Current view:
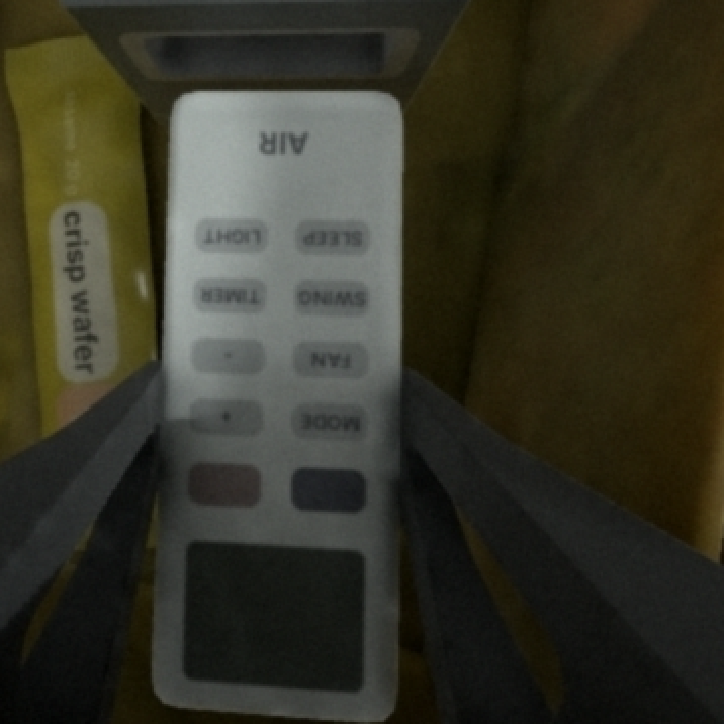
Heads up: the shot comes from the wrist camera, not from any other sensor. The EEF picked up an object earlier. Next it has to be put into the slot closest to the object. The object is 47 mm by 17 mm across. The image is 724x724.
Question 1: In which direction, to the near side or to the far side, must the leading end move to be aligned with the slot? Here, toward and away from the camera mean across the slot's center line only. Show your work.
Leading end at [285, 101], slot at [268, 57]
Gap along the axis ≈ 8.3 mm
Pushed straight in, it lands at [286, 63]
Its miss has a component of 5.4 px to the far side
Scale that way ≈ 2.04 px/mm
Offset = 5.4 / 2.04 = 2.6 mm
Answer: near side
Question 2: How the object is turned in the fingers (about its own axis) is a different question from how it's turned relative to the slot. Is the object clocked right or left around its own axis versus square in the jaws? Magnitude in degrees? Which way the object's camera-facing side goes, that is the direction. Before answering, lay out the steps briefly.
Across its leading end, its midline runs from [185, 101] to [389, 101]
Square in the fingers, that would run from [184, 99] to [388, 102]
So it's rolled about 3° left
Answer: left, 3°
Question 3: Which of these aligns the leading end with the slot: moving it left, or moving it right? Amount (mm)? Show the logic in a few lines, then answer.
Leading end at [285, 101], slot at [268, 57]
Gap along the axis ≈ 8.3 mm
Pushed straight in, it lands at [286, 63]
Its miss has a component of 18.0 px right
Scale that way ≈ 4.72 px/mm
Offset = 18.0 / 4.72 = 3.8 mm
Answer: left, 3.8 mm
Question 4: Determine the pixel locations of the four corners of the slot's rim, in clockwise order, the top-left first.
[138, 37], [398, 32], [382, 75], [163, 77]
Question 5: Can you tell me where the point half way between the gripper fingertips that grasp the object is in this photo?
[278, 387]
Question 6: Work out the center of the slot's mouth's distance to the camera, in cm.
11.9 cm
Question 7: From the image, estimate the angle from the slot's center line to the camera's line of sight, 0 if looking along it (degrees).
66°
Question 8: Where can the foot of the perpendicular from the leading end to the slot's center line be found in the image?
[267, 96]
